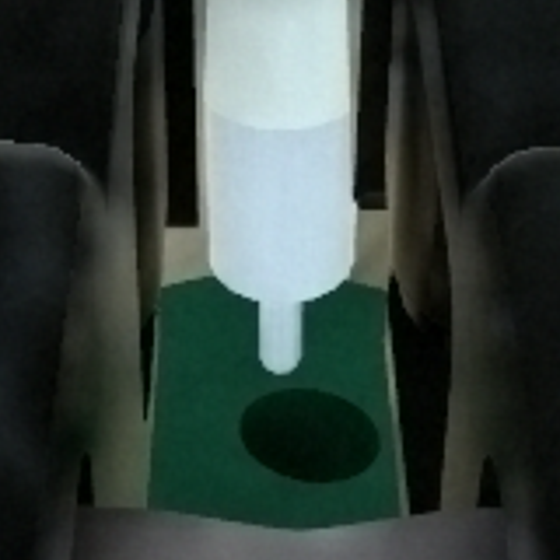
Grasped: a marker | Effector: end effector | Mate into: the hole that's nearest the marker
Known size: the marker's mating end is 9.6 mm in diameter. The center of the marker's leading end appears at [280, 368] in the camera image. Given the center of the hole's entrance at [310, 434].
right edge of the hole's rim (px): [380, 447]
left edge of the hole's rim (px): [239, 421]
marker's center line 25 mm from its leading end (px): [282, 77]
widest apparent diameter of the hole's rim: 142 px
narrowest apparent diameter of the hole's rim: 92 px
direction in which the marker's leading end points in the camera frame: [-0.01, 0.76, 0.65]
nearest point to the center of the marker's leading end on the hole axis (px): [324, 358]
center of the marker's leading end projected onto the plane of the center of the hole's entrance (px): [267, 445]
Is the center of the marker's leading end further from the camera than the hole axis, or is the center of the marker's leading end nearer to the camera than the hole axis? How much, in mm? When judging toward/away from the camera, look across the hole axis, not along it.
nearer, 2.0 mm
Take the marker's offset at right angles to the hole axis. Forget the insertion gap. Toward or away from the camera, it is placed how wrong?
Too much toward the camera
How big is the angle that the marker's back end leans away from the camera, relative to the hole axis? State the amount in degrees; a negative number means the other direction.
-5.6
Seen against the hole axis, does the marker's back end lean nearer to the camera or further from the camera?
nearer
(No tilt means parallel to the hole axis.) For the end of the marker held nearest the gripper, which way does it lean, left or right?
left
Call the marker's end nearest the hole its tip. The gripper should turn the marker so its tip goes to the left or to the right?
So the tip goes to the left.
